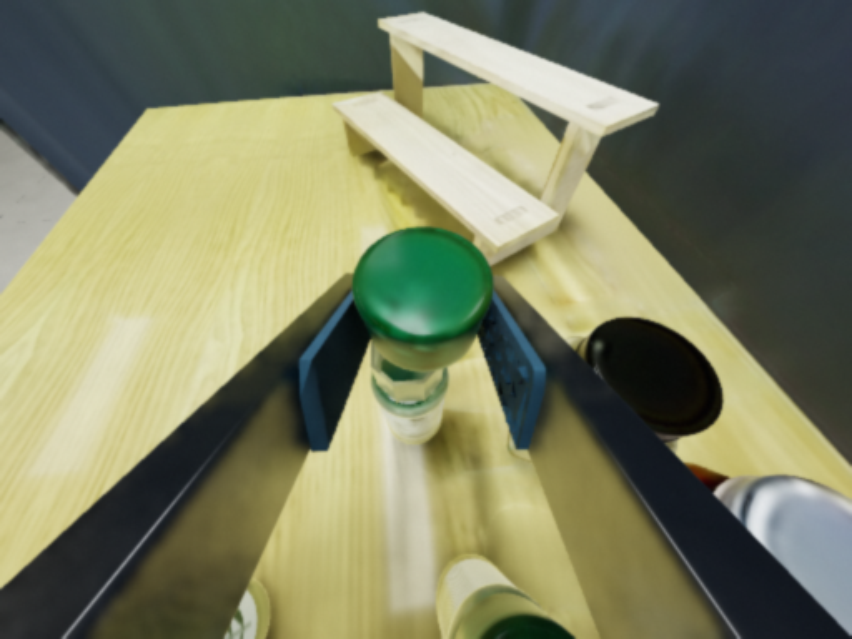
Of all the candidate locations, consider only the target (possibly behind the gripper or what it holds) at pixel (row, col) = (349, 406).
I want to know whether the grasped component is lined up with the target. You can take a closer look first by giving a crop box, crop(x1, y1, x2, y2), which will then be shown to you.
crop(310, 250, 530, 470)
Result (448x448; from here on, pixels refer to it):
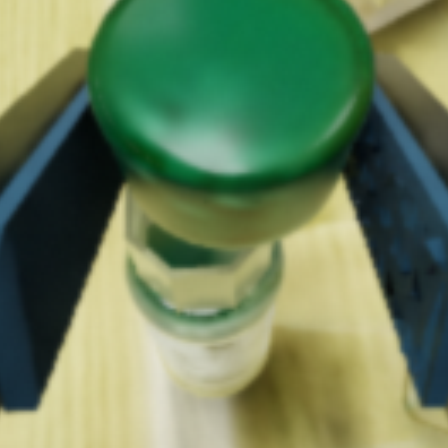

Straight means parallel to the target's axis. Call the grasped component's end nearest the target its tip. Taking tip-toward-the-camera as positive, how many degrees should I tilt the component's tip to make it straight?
4.8 degrees

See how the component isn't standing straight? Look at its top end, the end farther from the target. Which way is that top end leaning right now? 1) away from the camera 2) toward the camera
2

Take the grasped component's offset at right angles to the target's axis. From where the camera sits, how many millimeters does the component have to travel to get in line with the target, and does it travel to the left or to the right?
6.3 mm, to the left

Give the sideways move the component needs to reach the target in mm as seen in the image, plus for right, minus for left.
-6.3 mm
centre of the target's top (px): (197, 204)
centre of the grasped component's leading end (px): (232, 143)
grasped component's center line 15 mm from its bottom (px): (231, 89)
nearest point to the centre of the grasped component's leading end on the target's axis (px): (191, 145)
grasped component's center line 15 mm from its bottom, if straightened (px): (232, 81)
